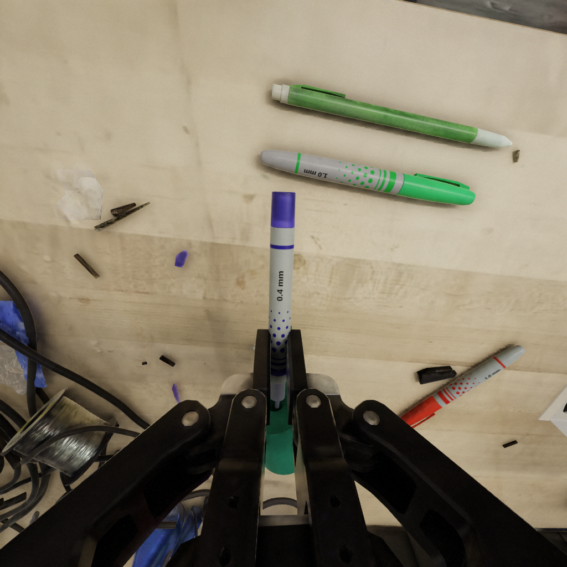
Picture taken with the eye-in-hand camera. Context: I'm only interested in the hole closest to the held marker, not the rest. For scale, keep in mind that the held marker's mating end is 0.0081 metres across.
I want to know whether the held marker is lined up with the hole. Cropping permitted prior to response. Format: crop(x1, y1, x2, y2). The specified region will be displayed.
crop(230, 360, 330, 460)
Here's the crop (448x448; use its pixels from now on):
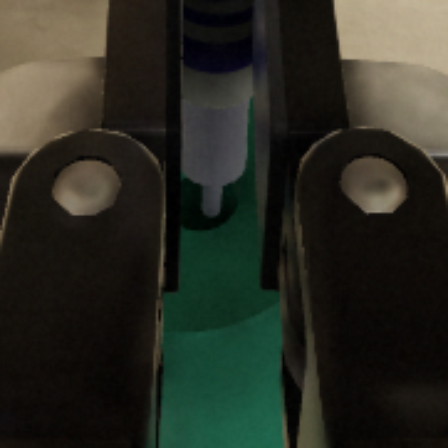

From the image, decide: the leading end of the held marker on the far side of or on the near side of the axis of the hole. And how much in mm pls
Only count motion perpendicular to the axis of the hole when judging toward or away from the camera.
near side, 3.1 mm

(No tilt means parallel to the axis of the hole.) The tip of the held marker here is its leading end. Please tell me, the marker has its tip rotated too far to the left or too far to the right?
Too far to the left.

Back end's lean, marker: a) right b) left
a

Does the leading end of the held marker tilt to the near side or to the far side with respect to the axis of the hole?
near side

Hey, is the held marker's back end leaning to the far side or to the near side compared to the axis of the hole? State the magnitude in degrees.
far side, 4°
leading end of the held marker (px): (211, 214)
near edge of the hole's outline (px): (212, 229)
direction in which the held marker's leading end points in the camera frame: [-0.03, 0.94, 0.33]

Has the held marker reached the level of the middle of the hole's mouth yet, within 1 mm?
yes
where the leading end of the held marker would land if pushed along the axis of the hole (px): (212, 219)
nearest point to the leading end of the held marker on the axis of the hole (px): (203, 194)
